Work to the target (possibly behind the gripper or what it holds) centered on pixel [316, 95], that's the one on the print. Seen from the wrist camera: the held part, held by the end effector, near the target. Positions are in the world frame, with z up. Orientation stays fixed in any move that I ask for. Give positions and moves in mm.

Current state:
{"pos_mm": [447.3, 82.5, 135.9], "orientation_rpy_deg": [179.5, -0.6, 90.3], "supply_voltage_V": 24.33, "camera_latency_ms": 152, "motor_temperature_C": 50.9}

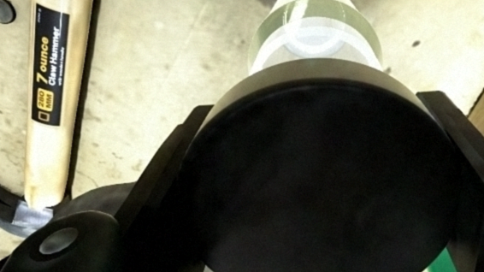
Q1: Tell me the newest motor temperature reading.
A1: 50.9 C

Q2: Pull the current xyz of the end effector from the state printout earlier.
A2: [447.3, 82.5, 135.9]

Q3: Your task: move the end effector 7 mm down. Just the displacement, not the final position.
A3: [0.0, 0.0, -7.0]
